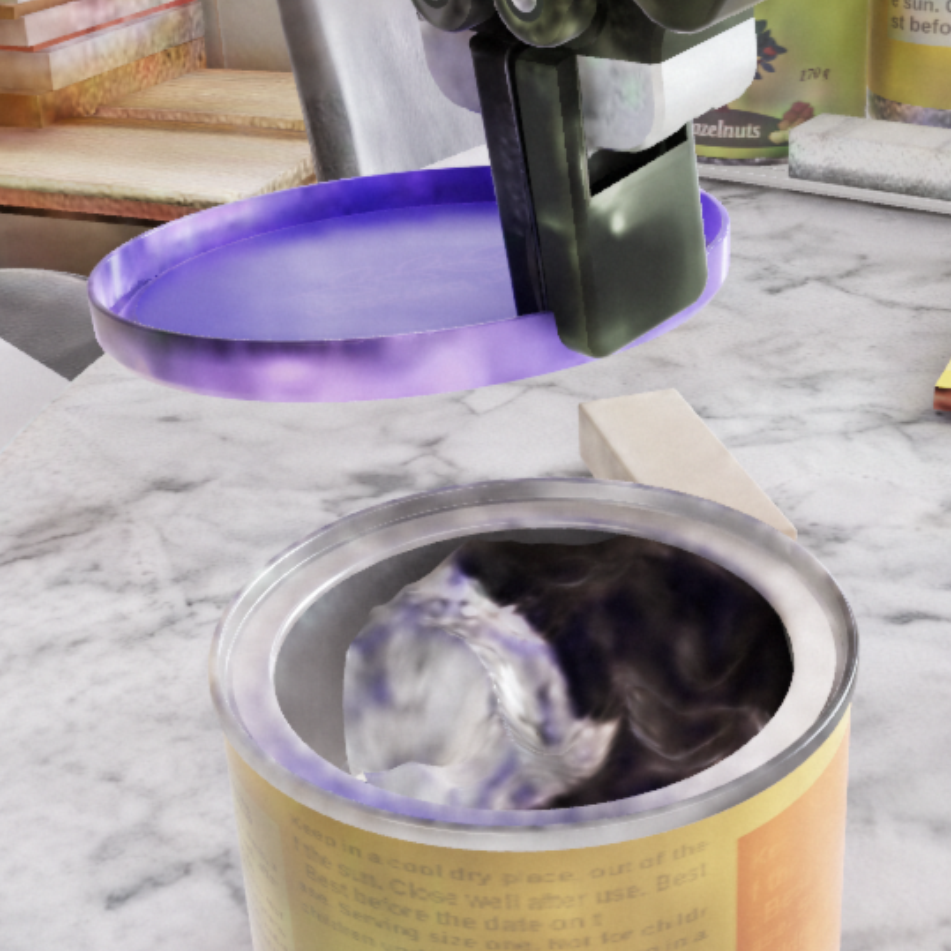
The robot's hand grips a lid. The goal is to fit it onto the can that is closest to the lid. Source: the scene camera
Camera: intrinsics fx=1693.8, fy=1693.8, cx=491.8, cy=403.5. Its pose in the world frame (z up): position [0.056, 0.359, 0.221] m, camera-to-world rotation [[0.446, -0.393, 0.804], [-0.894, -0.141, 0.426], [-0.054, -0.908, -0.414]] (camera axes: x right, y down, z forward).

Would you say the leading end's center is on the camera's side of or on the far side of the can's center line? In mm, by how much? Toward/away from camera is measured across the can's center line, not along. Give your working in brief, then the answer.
Leading end at (415, 297), can at (530, 622)
Gap along the axis ≈ 37.6 mm
Pushed straight on, it lands at (433, 536)
Its miss has a component of 92.1 px away from the camera
Scale that way ≈ 3.62 px/mm
Offset = 92.1 / 3.62 = 25.4 mm
=> Far side, 25.4 mm
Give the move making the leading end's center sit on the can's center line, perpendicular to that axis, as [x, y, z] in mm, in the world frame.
[-16.2, -23.4, 0.0]
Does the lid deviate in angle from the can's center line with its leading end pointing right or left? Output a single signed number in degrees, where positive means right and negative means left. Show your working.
Leading end at (415, 297)
10 mm back along its center line: (406, 226)
If it were straight, that would be at (409, 227)
The difference has a component of 2.9 px left
At about 7.39 px/mm, that's 2.9 / 7.39 = 0.4 mm
Its top leans asin(0.4 / 10) = 2° that way, so its leading end points right
=> 2
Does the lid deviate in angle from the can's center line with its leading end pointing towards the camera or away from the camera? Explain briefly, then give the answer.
Leading end at (415, 297)
10 mm back along its center line: (406, 226)
If it were straight, that would be at (409, 227)
The difference has a component of 1.9 px away from the camera
At about 2.35 px/mm, that's 1.9 / 2.35 = 0.8 mm
Its top leans asin(0.8 / 10) = 5° that way, so its leading end points towards the camera
=> Towards
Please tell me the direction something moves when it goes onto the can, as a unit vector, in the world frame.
[0.00, 0.00, -1.00]
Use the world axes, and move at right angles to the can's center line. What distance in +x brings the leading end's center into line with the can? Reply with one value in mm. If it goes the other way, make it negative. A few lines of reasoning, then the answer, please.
Move right ≈ 12.7 mm, along [0.48, -0.88, 0.00]
Move away from the camera ≈ -25.4 mm, along [0.88, 0.48, 0.00]
x: 12.7 × 0.48 + -25.4 × 0.88 = -16.3 mm
=> -16.3
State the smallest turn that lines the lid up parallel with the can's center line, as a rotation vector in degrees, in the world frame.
[4, -3, 0]
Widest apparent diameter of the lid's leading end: 628 px
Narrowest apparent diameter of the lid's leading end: 176 px
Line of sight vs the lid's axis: 74°
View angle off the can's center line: 58°
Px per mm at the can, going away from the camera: 4.0
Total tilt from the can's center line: 5°
